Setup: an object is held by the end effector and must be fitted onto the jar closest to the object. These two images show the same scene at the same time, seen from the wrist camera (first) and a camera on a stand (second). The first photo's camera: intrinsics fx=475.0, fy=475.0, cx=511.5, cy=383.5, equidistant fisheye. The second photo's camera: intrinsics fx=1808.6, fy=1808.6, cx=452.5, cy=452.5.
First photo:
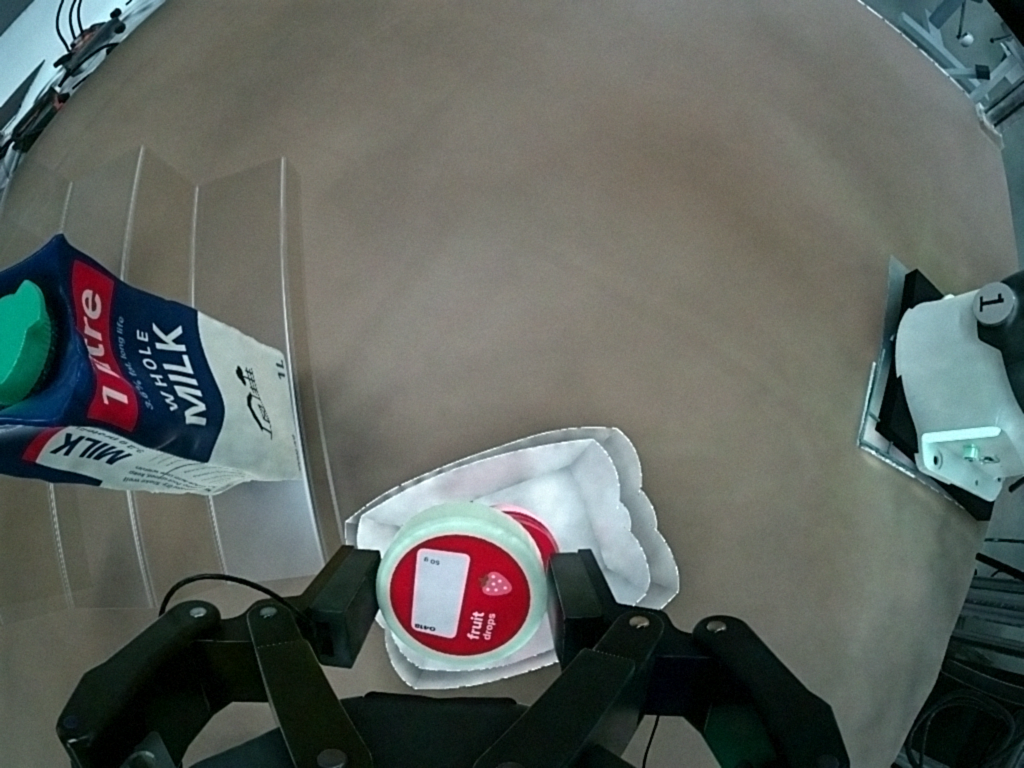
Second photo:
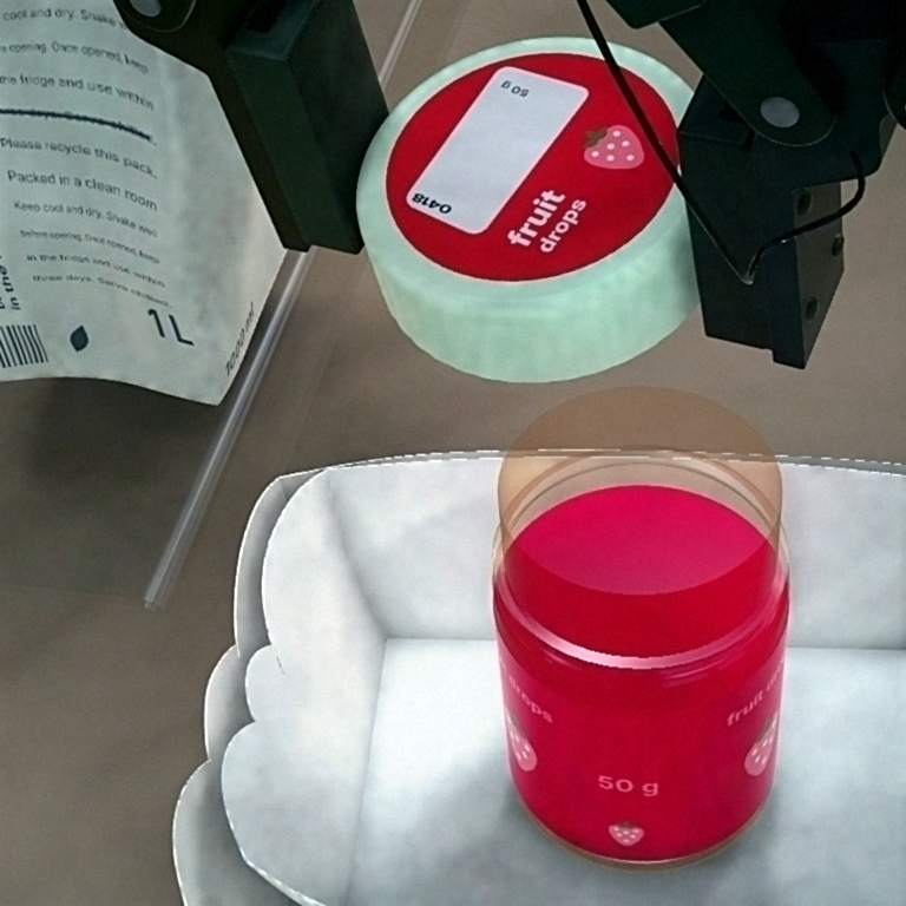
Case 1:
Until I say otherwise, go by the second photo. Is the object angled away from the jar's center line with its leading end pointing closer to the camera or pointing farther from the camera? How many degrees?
Farther, 11 deg
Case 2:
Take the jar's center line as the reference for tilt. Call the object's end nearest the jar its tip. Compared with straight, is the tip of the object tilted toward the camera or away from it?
The tip is tilted 11° away from the camera.
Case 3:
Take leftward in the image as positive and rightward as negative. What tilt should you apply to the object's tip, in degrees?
7°
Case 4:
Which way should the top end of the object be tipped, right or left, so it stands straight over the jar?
It should be tipped right.
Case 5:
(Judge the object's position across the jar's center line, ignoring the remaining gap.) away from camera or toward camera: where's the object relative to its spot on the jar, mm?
away from camera, 15.2 mm
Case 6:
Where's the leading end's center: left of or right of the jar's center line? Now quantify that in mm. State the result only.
Left, 13.4 mm
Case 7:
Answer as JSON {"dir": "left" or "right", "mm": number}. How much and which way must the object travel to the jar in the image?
{"dir": "right", "mm": 13.4}
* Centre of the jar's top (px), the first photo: (509, 575)
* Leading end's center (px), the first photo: (464, 576)
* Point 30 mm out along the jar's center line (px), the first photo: (514, 592)
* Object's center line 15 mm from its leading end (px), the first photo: (460, 595)
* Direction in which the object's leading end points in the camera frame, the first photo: [-0.03, -0.04, 1.00]
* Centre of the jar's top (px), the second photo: (638, 484)
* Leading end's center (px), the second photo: (550, 239)
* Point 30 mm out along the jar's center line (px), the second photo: (639, 352)
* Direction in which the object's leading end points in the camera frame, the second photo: [0.20, 0.53, 0.82]
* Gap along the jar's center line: 40.6 mm
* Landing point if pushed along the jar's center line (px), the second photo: (558, 421)
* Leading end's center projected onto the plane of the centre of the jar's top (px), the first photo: (467, 555)
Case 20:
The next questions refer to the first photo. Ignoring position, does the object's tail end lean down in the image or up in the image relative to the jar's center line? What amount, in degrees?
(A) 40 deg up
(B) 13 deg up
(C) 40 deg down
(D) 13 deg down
D
